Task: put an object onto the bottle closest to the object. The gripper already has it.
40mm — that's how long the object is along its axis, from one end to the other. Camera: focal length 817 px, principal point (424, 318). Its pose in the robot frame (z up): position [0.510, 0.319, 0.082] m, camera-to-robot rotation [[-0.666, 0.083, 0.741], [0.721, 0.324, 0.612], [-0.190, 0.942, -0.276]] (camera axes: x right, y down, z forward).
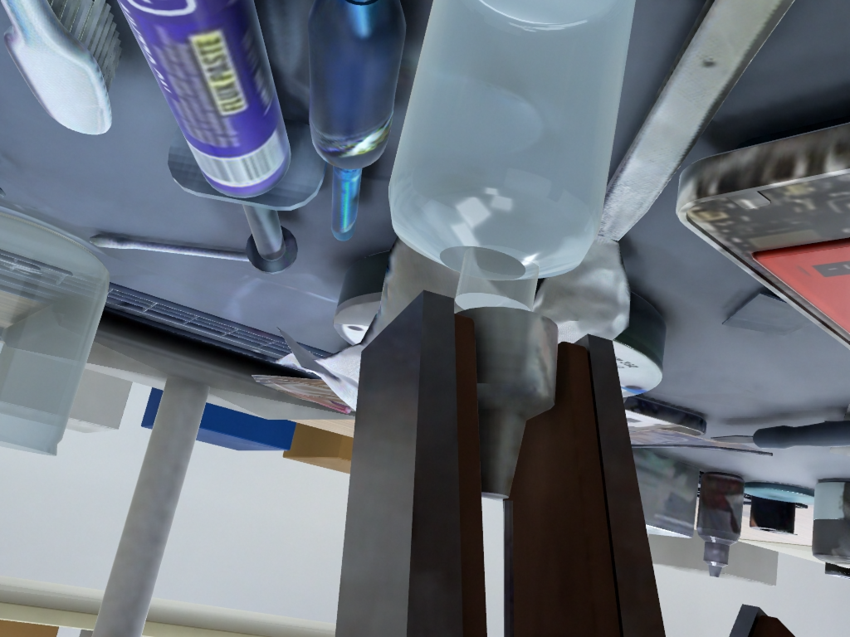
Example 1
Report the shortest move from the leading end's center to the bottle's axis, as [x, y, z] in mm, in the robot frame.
[3.9, 1.6, 0.0]

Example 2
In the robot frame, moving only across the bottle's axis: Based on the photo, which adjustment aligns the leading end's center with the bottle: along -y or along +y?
+y

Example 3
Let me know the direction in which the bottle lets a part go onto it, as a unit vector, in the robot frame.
[0.00, 0.00, -1.00]

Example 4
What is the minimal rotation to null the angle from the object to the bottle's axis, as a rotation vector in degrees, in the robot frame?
[1, 6, 0]

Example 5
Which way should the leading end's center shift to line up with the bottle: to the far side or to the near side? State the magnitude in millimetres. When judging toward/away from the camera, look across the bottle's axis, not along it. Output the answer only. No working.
Far side, 3.9 mm

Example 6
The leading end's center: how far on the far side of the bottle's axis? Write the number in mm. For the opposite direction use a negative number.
-3.9

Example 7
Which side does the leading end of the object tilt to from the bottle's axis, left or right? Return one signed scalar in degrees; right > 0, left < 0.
-5

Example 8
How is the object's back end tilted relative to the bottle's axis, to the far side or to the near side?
Near side

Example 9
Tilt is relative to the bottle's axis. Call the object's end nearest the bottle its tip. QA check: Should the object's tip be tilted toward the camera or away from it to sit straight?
The tip should be tilted 4° toward the camera.

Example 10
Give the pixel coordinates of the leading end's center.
(503, 326)

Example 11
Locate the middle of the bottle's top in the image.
(493, 307)

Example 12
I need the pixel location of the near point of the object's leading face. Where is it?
(506, 307)

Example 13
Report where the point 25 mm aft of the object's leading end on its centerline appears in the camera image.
(486, 544)

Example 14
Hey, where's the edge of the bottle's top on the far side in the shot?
(491, 318)

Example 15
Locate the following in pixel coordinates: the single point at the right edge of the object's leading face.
(558, 332)

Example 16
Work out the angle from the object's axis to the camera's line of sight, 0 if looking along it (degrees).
70 degrees

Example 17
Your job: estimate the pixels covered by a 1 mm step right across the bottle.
8.1

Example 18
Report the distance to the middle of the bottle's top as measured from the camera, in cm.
10.2 cm

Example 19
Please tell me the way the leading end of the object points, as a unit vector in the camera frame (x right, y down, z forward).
[0.11, -0.93, 0.35]

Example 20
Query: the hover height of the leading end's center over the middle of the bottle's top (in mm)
3.4 mm

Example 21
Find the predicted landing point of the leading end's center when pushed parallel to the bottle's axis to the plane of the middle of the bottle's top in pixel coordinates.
(507, 299)
